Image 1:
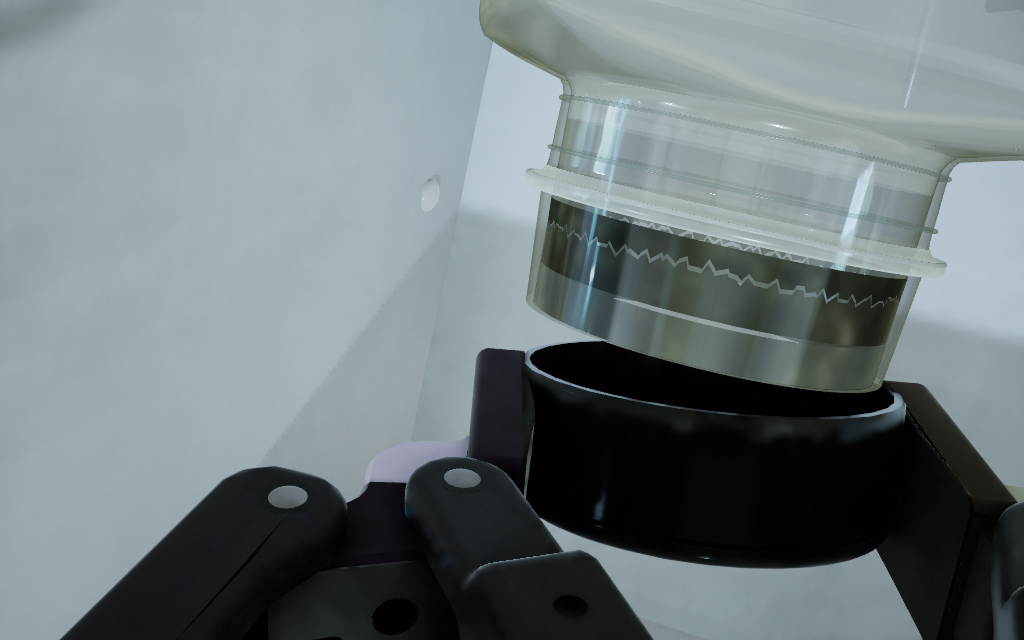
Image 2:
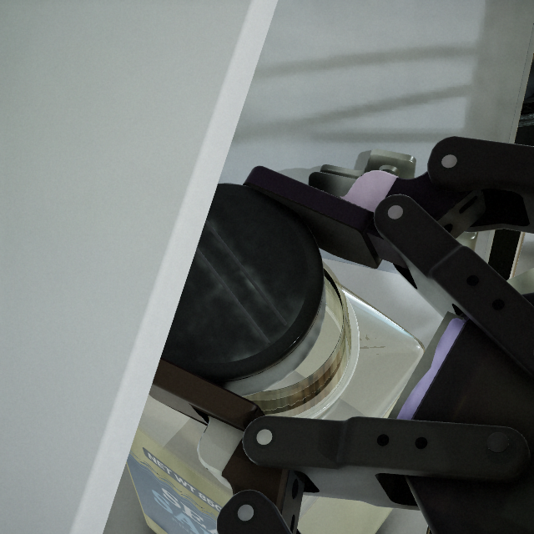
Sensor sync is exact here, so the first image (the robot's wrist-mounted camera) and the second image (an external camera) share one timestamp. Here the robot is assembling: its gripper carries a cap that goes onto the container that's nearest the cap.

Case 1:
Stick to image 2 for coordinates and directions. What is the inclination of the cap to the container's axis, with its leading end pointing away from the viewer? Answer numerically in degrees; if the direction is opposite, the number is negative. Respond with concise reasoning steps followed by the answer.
Leading end at [225, 302]
10 mm back along its center line: [221, 289]
If it were straight, that would be at [223, 285]
The difference has a component of 4.0 px toward the viewer
At about 3.33 px/mm, that's 4.0 / 3.33 = 1.2 mm
Its tail end leans asin(1.2 / 10) = 7° that way, so its leading end points away from the viewer
Final answer: 7
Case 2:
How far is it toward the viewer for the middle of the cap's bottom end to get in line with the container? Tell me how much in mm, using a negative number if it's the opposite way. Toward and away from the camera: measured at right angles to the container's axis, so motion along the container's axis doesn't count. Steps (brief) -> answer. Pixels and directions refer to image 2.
Image 2: leading end at [225, 302], container at [260, 314]
Image 1: leading end at [707, 373], container at [699, 337]
Let g be the gap along the axis, d the offset away from image 2's camera, and s the offset to the right in image 2
s ≈ -9.0 mm
In image 2 it looks 4.1 mm out along the axis: 0.45 g + 0.89 d + 0.02 s = 4.1
In image 1 it looks 4.8 mm out along the axis: 0.99 g - 0.06 d + 0.14 s = 4.8
Solving: g = 6.2 mm, d = 1.7 mm
Final answer: 1.7
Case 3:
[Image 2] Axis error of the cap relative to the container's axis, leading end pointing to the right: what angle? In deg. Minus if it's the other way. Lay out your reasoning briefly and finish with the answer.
Leading end at [225, 302]
10 mm back along its center line: [221, 289]
If it were straight, that would be at [223, 285]
The difference has a component of 1.9 px to the left
At about 3.77 px/mm, that's 1.9 / 3.77 = 0.5 mm
Its tail end leans asin(0.5 / 10) = 3° that way, so its leading end points to the right
Final answer: 3
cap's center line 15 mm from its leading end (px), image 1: [696, 474]
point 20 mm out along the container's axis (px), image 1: [665, 475]
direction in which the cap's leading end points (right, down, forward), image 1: [0.08, -0.99, -0.14]
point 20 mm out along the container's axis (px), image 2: [257, 280]
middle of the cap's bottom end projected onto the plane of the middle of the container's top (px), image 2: [226, 312]
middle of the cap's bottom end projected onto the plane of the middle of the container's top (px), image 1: [717, 332]
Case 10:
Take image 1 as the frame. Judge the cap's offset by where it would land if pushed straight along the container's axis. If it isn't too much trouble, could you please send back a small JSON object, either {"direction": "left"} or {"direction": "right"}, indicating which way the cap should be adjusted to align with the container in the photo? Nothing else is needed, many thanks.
{"direction": "left"}
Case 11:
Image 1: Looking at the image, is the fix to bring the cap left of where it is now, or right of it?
The fix is to bring it left.
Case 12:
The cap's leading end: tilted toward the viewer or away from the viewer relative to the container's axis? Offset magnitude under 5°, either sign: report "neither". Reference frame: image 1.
neither
